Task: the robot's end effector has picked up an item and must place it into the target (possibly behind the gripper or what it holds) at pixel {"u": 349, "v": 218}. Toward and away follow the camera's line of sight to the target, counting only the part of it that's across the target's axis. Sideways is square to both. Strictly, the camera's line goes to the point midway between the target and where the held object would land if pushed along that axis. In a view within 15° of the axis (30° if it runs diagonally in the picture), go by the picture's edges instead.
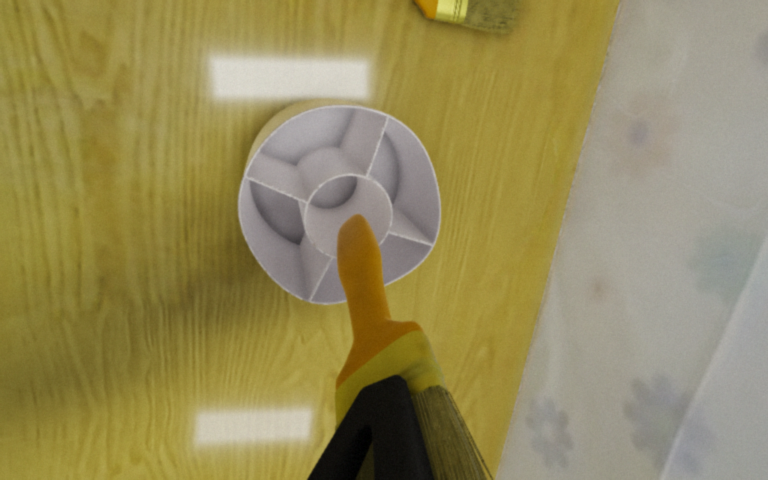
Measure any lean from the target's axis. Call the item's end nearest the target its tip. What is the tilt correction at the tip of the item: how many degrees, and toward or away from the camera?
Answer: 3° away from the camera
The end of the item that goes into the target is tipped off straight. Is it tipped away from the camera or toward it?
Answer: toward
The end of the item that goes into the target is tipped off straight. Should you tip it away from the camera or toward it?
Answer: away
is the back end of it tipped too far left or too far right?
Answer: left
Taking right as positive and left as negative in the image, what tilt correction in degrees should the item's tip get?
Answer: -7°
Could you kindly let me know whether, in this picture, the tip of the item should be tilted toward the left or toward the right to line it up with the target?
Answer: The tip should be tilted toward the left.
